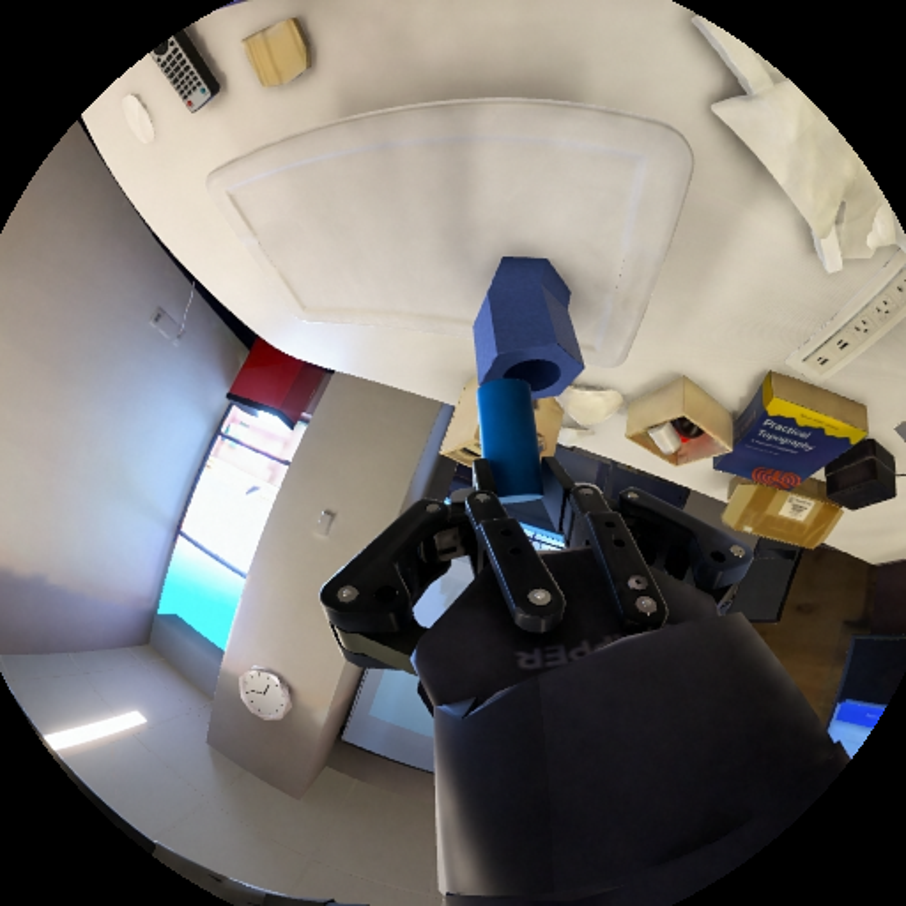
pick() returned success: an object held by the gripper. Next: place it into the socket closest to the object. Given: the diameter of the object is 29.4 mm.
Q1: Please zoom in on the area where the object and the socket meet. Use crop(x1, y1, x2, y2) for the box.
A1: crop(380, 300, 600, 520)
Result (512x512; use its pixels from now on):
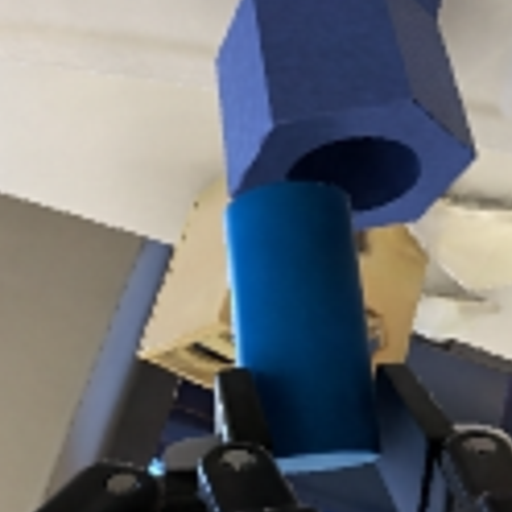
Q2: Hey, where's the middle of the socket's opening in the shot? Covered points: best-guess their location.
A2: (353,177)
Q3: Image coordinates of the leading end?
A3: (287,208)
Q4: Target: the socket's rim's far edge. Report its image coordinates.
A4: (356,212)
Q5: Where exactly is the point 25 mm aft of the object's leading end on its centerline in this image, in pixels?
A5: (298,310)
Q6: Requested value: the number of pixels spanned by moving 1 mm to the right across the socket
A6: 4.0
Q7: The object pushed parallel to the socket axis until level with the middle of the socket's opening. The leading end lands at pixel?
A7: (281,168)
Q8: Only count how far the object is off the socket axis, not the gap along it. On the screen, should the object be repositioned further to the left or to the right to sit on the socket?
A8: It should be repositioned further to the right.
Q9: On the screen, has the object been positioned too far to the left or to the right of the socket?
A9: It has been positioned too far to the left.
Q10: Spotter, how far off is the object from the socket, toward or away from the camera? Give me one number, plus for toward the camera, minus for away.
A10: +9 mm
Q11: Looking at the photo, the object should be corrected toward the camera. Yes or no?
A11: No
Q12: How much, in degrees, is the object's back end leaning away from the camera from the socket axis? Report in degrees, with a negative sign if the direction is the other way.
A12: 6
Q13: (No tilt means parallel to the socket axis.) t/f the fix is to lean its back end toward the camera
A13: true
